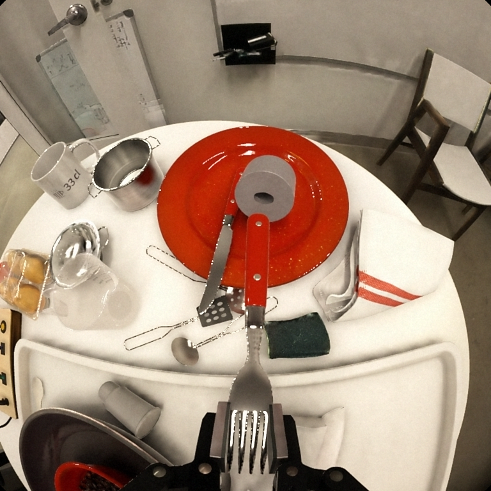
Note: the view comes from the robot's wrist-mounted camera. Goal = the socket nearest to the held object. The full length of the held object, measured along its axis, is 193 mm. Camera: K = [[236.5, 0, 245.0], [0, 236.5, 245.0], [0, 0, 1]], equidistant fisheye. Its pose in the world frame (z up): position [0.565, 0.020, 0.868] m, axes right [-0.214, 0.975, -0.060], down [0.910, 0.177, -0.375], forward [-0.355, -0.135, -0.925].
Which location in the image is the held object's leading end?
(258, 214)
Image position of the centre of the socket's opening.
(263, 198)
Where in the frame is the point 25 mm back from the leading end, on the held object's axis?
(257, 235)
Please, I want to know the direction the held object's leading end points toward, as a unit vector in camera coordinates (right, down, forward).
[0.06, -0.76, 0.65]
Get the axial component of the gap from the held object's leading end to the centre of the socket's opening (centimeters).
3.51
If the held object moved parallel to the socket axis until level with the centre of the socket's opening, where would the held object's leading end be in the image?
(264, 194)
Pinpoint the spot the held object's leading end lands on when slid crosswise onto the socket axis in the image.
(257, 218)
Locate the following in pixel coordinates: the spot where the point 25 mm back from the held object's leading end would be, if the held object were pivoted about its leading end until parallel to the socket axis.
(252, 232)
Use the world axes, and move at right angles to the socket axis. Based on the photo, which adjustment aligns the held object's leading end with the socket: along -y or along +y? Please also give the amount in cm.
0.07 cm -y
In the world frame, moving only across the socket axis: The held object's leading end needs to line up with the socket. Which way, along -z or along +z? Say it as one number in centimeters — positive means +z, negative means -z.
-0.40
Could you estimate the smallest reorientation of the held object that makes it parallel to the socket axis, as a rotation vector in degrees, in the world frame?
[4, -6, -9]
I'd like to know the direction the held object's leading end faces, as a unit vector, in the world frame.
[-0.93, -0.16, -0.32]
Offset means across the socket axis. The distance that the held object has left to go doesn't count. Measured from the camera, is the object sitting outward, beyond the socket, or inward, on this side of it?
Inward
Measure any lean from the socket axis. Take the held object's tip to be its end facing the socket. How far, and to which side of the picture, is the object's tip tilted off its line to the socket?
10.3° to the left
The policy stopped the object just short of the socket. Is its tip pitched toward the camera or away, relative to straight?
Its tip is pitched toward the camera.
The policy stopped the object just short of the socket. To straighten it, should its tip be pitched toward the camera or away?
Its tip should be pitched away from the camera.
